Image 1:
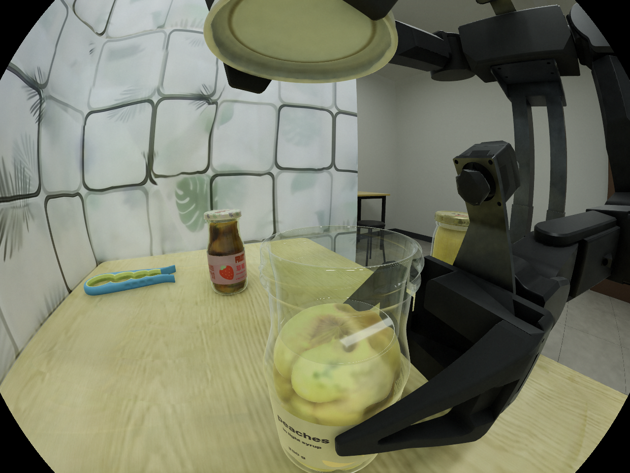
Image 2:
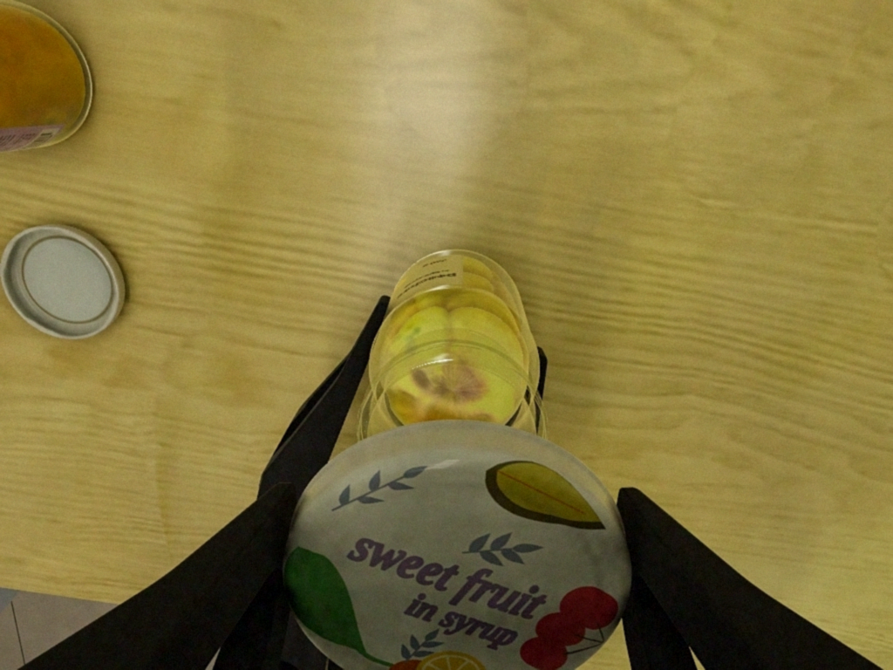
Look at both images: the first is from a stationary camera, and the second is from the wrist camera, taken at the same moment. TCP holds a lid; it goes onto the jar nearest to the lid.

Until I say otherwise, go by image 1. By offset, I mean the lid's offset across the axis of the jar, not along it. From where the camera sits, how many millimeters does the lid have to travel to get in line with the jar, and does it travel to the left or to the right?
13.1 mm, to the right

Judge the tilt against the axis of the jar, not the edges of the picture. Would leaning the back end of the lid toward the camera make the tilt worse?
No

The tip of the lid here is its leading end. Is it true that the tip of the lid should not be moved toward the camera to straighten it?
Yes

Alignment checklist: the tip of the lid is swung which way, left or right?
left

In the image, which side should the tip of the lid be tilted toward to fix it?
Right

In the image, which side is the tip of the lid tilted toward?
Left

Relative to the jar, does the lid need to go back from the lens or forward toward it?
Back from the lens, 8.0 mm.

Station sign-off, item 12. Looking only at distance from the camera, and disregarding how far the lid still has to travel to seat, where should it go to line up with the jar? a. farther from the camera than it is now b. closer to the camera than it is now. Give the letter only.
a

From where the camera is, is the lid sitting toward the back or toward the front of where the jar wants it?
front
